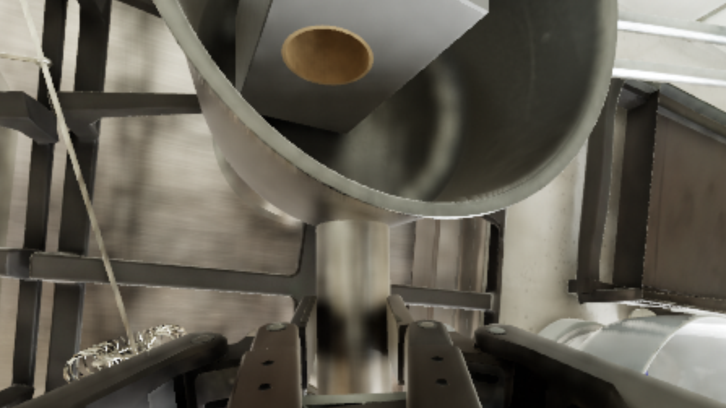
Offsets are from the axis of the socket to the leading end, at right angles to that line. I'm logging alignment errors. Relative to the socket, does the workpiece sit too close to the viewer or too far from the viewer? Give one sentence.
It sits too far from the viewer.

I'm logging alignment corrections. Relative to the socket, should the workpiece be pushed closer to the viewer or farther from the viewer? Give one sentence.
It should be pushed closer to the viewer.

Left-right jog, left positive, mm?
10 mm

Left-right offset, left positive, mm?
-10 mm

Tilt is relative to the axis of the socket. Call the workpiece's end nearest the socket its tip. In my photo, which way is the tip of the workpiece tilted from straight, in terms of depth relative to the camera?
Away from the camera

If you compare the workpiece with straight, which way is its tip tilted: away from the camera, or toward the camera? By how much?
Away from the camera, 3.2 degrees

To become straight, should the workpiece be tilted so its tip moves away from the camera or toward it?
It should be tilted so its tip moves toward the camera.
